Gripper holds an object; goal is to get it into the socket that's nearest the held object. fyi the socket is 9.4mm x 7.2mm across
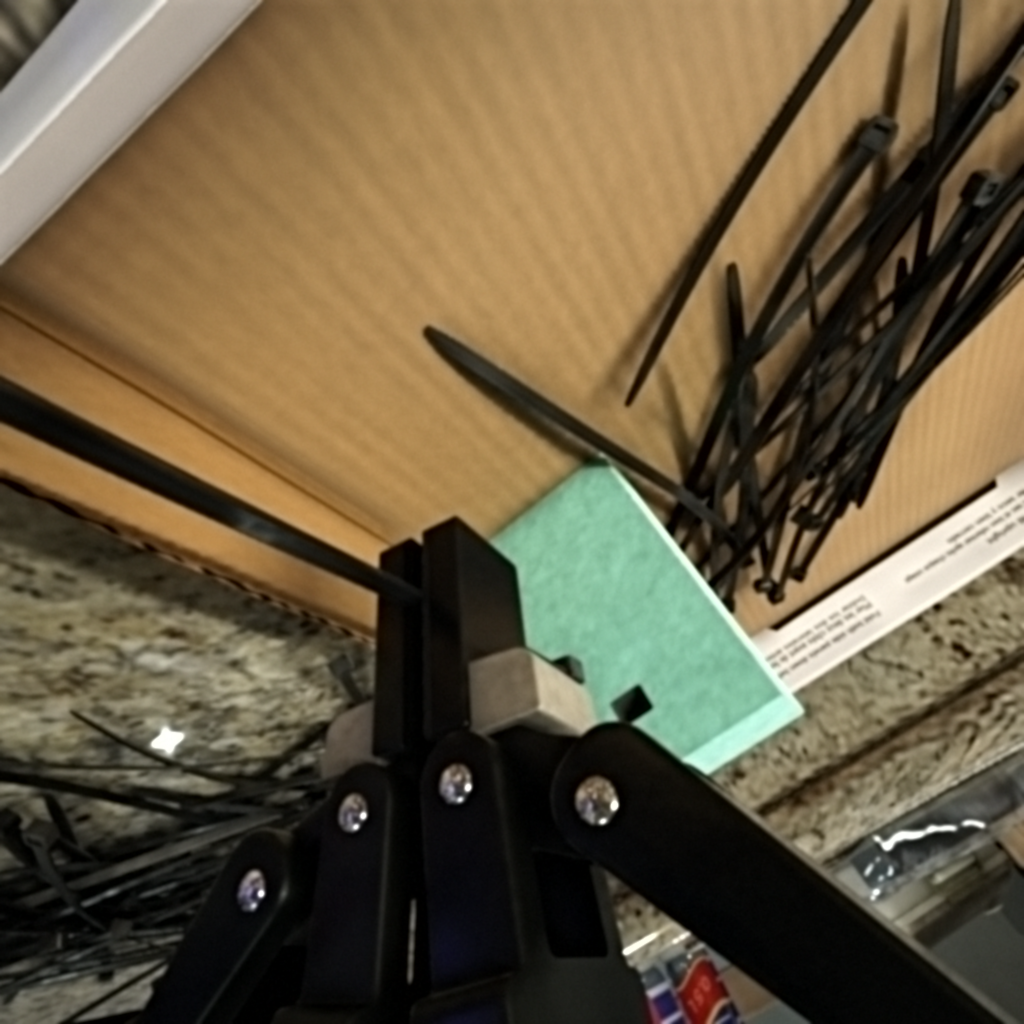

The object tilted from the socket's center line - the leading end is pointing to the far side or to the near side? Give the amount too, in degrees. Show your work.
If it were straight, the object would be seen about 28° from end-on
It's seen about 31° from end-on
Its rear end leans 31 - 28 = 3° to the far side, so its leading end points to the near side
Final answer: 3° to the near side
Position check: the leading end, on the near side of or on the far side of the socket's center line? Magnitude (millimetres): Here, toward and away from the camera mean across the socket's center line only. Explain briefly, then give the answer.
Leading end at (572, 677), socket at (631, 705)
Gap along the axis ≈ 29.7 mm
Pushed straight in, it lands at (620, 698)
Its miss has a component of 12.5 px to the far side
Scale that way ≈ 3.59 px/mm
Offset = 12.5 / 3.59 = 3.5 mm
Final answer: 3.5 mm to the far side
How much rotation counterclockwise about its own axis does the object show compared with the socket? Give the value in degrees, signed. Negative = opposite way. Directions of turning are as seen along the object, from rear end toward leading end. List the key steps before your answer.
Across its leading end, its midline runs from (570, 667) to (574, 688)
Matched to the socket, that would run from (568, 668) to (577, 687)
So it's rolled about 16° clockwise
Final answer: -16
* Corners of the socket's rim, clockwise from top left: (610, 703), (638, 684), (653, 707), (624, 727)
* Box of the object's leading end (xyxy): [556, 662, 588, 693]
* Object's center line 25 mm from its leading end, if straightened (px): (518, 654)
